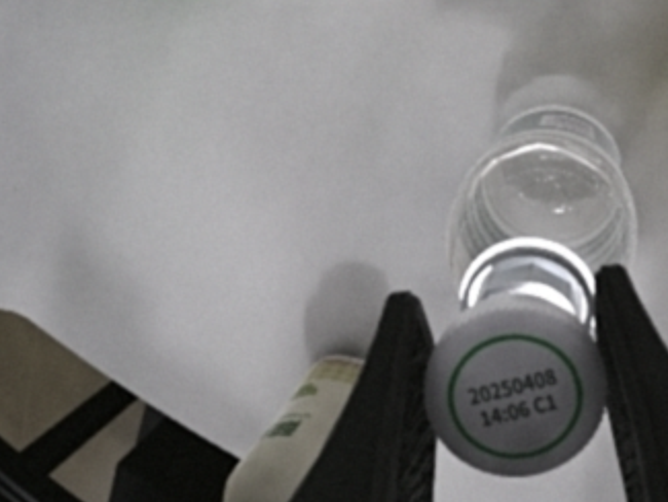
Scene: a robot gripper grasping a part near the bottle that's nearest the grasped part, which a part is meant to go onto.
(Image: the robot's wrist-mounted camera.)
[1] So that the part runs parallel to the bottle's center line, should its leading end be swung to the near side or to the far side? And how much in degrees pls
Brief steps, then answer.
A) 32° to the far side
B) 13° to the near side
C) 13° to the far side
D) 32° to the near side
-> If it were straight, the part would be seen about 30° from end-on
It's seen about 17° from end-on
Its tail end leans 30 - 17 = 13° to the near side, so its leading end points to the far side
Final answer: B
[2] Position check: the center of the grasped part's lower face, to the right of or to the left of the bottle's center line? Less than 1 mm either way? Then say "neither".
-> neither
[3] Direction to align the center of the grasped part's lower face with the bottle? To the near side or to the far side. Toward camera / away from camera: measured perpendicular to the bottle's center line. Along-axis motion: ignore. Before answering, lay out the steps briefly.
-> Leading end at (516, 374), bottle at (522, 335)
Gap along the axis ≈ 23.6 mm
Pushed straight on, it lands at (526, 321)
Its miss has a component of 14.1 px to the near side
Scale that way ≈ 4.12 px/mm
Offset = 14.1 / 4.12 = 3.4 mm
Final answer: Far side
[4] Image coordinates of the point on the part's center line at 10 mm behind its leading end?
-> (515, 390)
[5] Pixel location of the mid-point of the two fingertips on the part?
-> (510, 308)
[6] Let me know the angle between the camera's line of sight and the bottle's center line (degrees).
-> 26°
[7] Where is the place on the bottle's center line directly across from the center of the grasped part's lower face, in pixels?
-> (511, 389)
